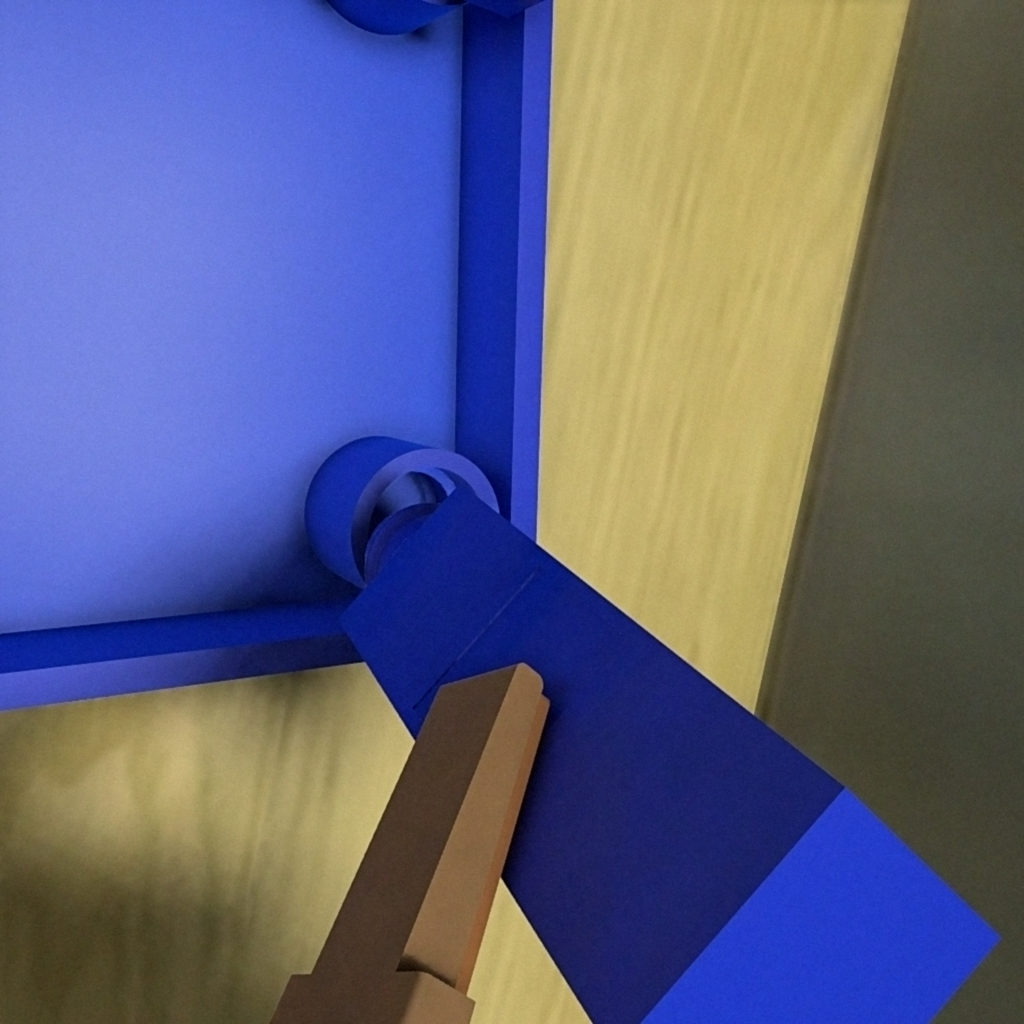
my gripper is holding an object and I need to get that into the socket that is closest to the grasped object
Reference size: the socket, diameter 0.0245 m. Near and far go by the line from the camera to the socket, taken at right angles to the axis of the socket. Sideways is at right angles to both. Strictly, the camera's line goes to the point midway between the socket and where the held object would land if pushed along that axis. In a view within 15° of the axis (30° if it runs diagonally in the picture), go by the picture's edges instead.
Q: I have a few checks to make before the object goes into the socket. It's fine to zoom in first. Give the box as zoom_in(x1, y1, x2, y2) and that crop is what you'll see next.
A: zoom_in(70, 310, 640, 880)
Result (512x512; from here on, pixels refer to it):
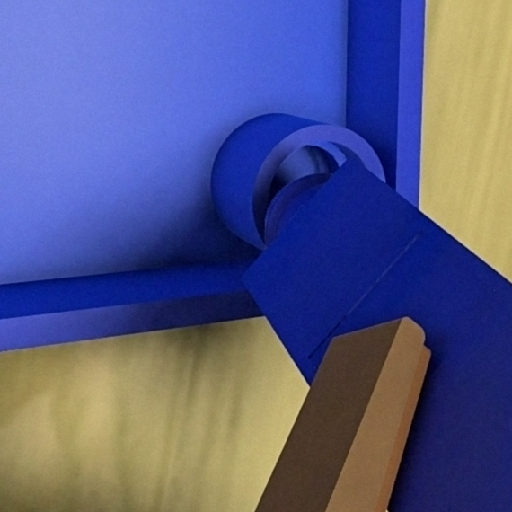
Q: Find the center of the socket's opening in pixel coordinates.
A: (321, 198)
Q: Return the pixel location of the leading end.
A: (311, 220)
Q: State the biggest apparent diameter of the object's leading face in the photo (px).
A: 98
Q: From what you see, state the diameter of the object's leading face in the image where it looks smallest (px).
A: 87
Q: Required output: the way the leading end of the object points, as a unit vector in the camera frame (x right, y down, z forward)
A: [-0.37, -0.28, 0.89]
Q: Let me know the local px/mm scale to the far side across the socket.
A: 4.2
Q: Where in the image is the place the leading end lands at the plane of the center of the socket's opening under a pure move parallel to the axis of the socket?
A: (303, 216)
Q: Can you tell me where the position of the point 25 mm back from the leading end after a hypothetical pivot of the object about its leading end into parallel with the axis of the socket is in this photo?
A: (368, 245)
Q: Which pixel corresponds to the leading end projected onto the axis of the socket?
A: (329, 201)
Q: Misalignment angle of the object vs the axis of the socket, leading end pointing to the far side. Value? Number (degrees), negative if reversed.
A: 4.1
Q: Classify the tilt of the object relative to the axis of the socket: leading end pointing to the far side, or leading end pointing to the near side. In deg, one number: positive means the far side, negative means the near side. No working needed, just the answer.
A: 4.1
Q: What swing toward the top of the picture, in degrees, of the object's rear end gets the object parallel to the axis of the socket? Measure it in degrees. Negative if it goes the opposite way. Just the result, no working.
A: 9.7
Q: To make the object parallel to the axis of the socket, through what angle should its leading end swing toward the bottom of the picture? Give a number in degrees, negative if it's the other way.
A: 9.7
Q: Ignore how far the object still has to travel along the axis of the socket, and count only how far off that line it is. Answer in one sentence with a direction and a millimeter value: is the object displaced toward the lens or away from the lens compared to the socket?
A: It is displaced 2 mm toward the lens.
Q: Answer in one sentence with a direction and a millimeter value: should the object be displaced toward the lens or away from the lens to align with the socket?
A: It should be displaced 2 mm away from the lens.
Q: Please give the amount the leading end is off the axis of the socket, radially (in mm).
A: 6
